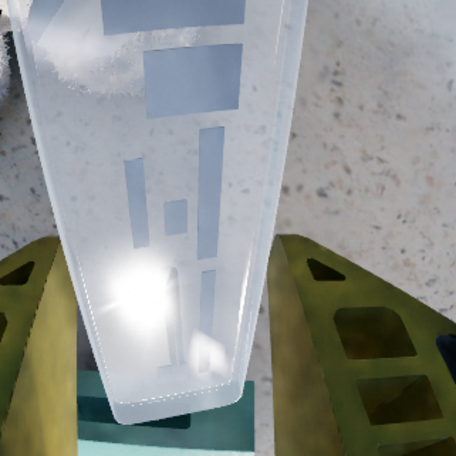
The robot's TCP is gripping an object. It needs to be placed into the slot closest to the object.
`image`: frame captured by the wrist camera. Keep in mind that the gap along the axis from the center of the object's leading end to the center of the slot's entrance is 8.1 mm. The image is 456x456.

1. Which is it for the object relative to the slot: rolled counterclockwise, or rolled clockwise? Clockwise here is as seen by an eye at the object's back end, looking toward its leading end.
Counterclockwise
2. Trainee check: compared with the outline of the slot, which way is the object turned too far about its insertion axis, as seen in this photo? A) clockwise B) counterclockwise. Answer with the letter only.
B
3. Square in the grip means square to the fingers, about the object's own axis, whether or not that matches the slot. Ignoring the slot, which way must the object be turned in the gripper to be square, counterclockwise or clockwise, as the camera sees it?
It must be turned clockwise in the gripper.
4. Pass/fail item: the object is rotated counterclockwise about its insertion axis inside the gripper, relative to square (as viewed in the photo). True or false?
True
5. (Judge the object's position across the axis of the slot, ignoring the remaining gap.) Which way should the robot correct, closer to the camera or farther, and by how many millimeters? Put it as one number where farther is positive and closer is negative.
+3.9 mm
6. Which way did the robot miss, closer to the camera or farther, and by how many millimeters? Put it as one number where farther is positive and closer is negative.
-3.9 mm
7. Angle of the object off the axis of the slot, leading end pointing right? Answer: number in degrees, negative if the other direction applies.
1
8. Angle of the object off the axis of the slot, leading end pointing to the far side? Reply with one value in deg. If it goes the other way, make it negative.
1
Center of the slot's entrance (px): (129, 412)
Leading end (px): (178, 406)
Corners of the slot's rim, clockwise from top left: (71, 394), (192, 404), (190, 429), (66, 419)
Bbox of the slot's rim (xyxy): [66, 394, 192, 429]
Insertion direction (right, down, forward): [-0.01, 0.65, 0.76]
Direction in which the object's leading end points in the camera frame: [0.00, 0.64, 0.77]
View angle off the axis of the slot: 25 degrees
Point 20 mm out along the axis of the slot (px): (122, 382)
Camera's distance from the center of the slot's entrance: 15.4 cm
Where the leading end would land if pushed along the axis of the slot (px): (178, 417)
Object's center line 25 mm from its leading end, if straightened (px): (176, 363)
